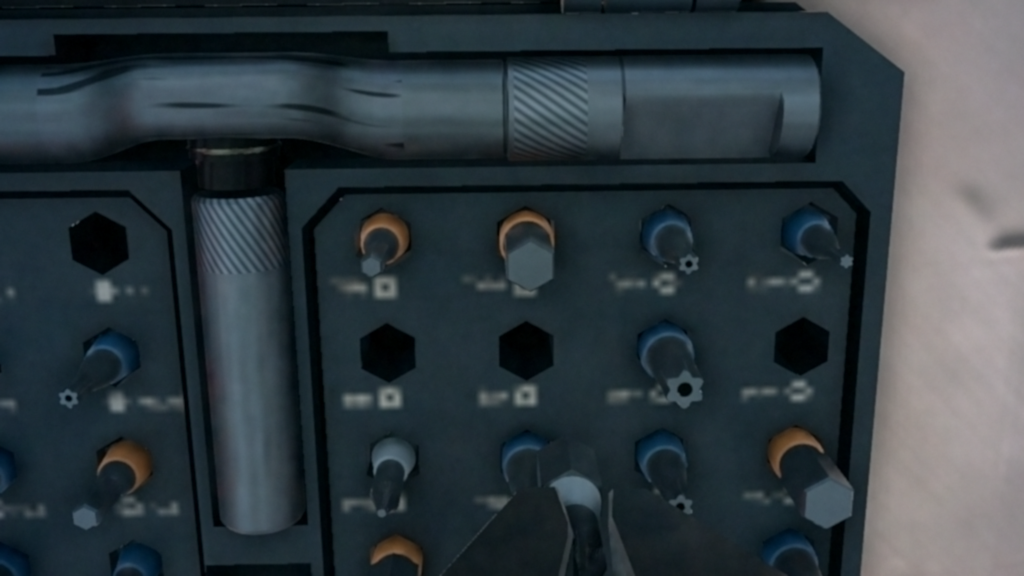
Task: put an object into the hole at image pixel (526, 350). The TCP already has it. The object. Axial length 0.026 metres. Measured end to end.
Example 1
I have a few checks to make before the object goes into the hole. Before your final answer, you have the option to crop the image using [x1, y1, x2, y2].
[390, 180, 770, 560]
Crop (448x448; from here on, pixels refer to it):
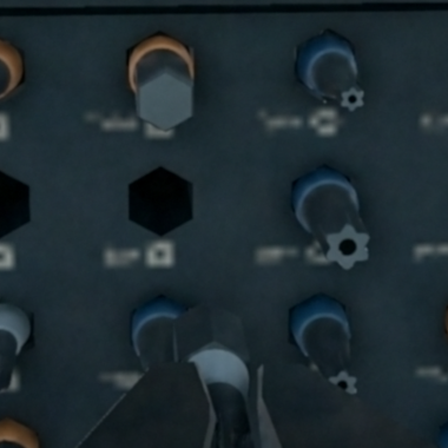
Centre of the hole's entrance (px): (161, 201)
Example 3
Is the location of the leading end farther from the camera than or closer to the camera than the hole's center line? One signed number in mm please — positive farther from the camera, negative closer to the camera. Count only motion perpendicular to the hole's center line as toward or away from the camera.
7
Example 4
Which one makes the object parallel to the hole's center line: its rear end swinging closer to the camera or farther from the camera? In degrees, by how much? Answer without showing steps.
Closer, 1°
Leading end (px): (206, 333)
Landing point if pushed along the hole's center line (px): (194, 259)
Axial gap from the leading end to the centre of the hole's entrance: 19 mm
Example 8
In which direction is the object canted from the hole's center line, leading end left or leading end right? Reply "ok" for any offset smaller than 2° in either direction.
ok
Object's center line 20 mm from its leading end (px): (224, 440)
